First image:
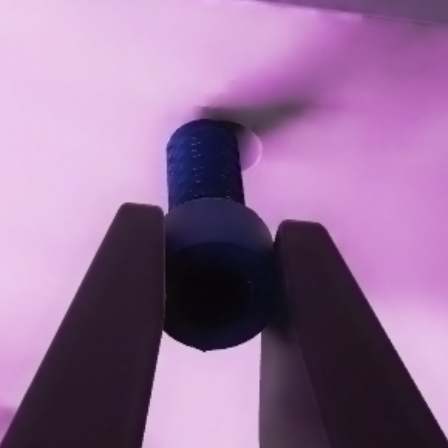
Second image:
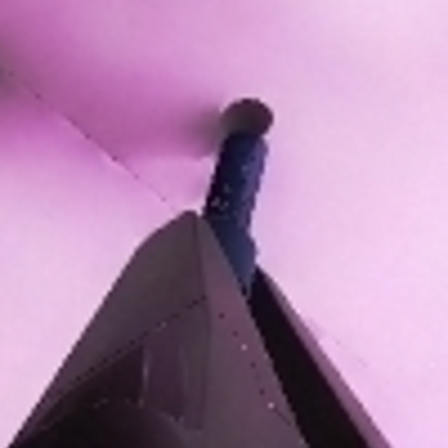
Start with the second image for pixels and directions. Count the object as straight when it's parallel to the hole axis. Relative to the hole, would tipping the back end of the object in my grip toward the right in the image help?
Yes
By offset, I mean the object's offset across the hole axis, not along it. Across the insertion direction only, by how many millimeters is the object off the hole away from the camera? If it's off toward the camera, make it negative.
+3 mm
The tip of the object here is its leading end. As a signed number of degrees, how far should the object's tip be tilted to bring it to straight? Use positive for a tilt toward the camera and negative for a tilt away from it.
-10°
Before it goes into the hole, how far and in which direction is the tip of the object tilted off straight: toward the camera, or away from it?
10° toward the camera
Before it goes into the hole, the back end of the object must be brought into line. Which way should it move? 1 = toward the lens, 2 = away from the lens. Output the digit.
1
